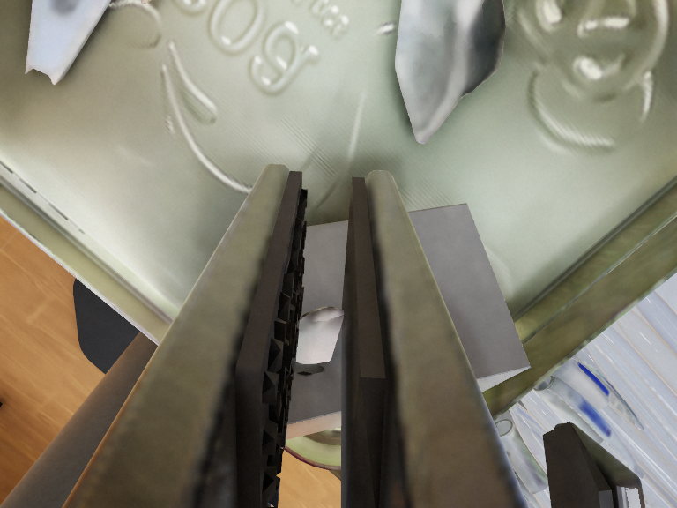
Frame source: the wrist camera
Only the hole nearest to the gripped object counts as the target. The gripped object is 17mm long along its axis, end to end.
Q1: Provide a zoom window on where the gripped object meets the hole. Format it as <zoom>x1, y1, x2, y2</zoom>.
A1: <zoom>210, 260, 400, 450</zoom>
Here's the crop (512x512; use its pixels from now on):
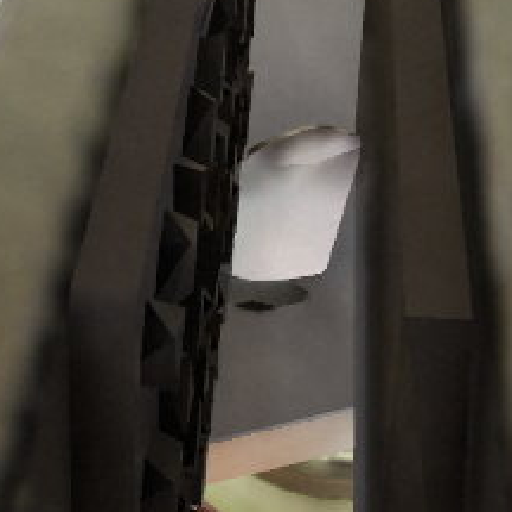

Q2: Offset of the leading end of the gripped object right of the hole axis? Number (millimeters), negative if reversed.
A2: -2.6

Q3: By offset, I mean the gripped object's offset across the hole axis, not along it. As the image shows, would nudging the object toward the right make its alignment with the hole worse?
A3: No

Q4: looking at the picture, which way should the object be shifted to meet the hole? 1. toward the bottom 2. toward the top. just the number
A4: 2

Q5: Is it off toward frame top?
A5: No

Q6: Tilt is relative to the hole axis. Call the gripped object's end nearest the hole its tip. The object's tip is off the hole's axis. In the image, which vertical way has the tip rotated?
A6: Down

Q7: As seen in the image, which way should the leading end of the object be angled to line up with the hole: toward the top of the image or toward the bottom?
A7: top

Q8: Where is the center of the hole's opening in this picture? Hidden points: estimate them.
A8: (260, 292)

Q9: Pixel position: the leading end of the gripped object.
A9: (268, 273)

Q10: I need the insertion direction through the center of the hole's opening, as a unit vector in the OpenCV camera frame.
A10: [-0.16, 0.43, 0.89]

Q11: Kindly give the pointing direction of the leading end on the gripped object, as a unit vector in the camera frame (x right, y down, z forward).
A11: [-0.18, 0.62, 0.76]

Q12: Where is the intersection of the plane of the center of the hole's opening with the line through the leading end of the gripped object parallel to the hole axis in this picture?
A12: (228, 364)

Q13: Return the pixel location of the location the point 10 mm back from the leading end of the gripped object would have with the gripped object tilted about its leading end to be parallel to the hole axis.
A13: (287, 231)
